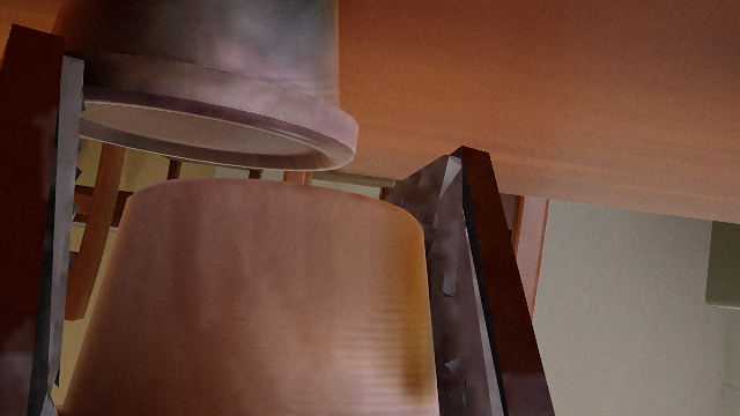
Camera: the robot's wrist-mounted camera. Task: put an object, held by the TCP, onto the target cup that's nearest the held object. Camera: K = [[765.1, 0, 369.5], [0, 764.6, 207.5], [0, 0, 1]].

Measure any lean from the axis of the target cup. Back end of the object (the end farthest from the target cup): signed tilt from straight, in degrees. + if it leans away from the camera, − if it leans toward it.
-7°

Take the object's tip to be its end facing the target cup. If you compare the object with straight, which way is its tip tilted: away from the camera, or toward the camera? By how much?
Away from the camera, 7 degrees

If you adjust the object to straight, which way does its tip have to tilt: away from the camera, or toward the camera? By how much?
Toward the camera, 7 degrees

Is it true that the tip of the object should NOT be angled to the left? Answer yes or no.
yes

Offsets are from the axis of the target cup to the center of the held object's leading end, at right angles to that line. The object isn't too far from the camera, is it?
No, it isn't.

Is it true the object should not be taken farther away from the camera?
No

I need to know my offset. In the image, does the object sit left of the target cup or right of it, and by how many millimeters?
Right of it, 11.0 mm

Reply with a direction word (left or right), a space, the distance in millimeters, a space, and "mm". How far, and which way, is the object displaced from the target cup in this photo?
right 11.0 mm
